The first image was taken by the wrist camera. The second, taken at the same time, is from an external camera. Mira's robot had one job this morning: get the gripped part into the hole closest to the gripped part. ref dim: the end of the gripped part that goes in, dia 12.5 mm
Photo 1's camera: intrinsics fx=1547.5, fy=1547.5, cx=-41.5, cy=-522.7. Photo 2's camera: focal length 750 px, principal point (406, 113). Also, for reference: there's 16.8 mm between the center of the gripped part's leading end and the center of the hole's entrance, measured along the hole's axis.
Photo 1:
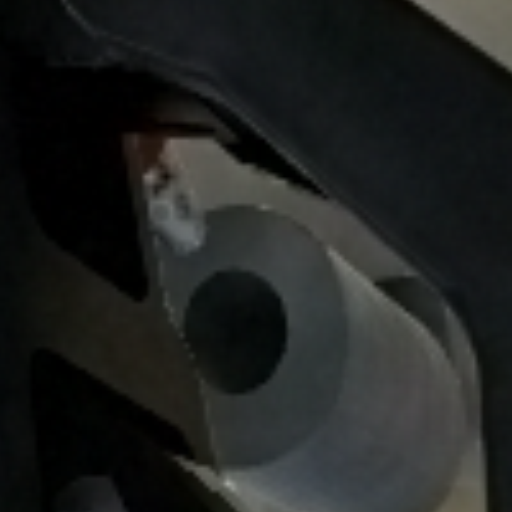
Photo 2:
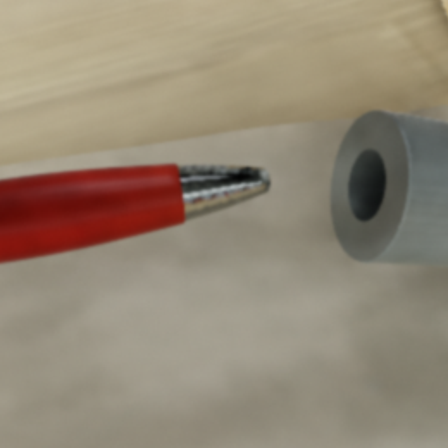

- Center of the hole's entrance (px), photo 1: (233, 330)
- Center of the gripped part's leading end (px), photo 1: (190, 238)
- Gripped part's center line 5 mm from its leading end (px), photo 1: (169, 208)
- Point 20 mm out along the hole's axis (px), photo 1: (157, 278)
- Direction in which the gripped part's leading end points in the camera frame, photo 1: [0.51, 0.80, 0.31]
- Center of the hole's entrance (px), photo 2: (366, 185)
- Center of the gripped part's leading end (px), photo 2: (268, 179)
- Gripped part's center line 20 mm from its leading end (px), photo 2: (150, 198)
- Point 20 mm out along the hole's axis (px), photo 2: (264, 174)
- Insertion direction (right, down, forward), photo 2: [0.83, 0.14, 0.54]
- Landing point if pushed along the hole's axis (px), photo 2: (351, 188)
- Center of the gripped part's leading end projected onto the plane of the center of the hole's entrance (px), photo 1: (252, 283)
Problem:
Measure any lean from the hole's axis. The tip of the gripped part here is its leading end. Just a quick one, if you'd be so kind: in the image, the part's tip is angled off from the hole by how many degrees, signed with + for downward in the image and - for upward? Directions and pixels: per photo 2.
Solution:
-15°
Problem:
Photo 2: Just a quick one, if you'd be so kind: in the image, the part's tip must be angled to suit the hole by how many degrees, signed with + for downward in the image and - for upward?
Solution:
+15°
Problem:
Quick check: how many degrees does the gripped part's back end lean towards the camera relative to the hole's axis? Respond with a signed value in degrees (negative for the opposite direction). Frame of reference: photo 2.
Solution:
-14
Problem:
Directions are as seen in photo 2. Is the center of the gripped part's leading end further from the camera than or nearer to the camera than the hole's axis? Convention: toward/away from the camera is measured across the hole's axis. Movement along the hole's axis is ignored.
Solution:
Further
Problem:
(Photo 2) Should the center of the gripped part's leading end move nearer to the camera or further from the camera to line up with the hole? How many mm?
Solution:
Nearer, 5.4 mm
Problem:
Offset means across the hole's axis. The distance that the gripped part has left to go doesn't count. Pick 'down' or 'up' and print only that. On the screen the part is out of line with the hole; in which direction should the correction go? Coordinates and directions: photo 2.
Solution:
up
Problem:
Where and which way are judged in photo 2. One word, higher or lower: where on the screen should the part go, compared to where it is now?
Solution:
higher
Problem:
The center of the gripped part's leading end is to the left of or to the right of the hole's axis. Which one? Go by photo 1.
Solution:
Right
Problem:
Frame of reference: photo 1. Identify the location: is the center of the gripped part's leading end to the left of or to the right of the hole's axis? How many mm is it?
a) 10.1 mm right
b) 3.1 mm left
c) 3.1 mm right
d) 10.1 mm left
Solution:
c
